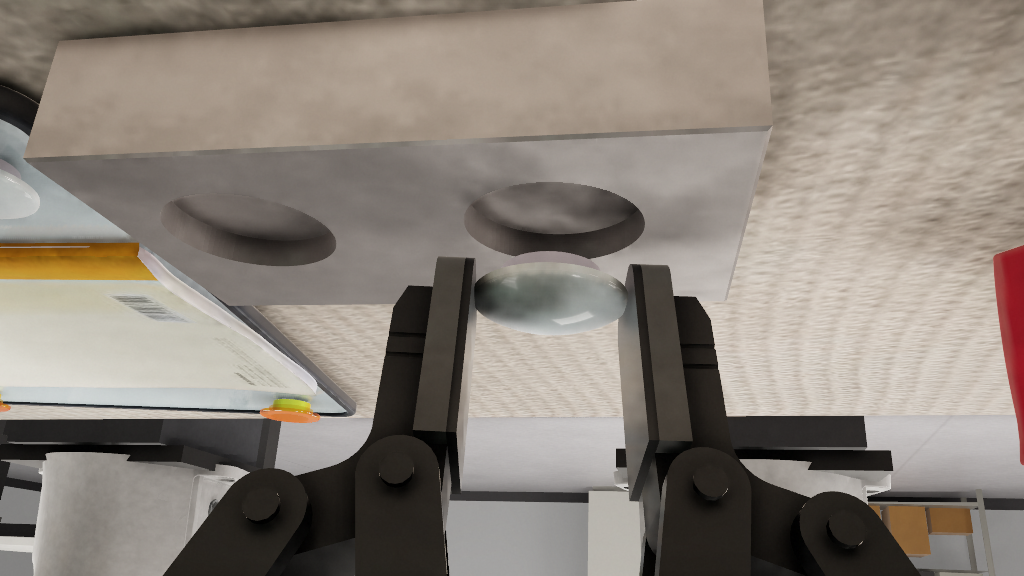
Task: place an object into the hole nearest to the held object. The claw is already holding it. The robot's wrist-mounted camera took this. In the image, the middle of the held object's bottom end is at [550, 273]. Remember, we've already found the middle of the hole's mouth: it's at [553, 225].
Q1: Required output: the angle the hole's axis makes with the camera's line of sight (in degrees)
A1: 64.3 degrees
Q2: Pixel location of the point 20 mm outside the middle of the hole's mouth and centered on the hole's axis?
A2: [550, 323]
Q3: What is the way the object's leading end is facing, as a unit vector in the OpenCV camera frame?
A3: [0.05, -0.91, 0.41]
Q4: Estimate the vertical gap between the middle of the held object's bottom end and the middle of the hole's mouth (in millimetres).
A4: 10 mm
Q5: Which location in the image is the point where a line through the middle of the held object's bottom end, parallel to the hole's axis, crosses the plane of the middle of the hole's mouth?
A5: [552, 227]
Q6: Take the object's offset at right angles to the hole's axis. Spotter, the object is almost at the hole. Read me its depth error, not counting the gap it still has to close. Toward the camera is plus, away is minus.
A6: -1 mm
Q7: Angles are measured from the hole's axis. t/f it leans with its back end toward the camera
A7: true
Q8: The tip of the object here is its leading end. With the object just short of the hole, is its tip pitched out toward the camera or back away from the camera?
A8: Back away from the camera
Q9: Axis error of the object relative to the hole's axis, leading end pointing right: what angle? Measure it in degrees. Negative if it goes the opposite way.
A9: 0.0
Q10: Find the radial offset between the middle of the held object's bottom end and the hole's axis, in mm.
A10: 1 mm
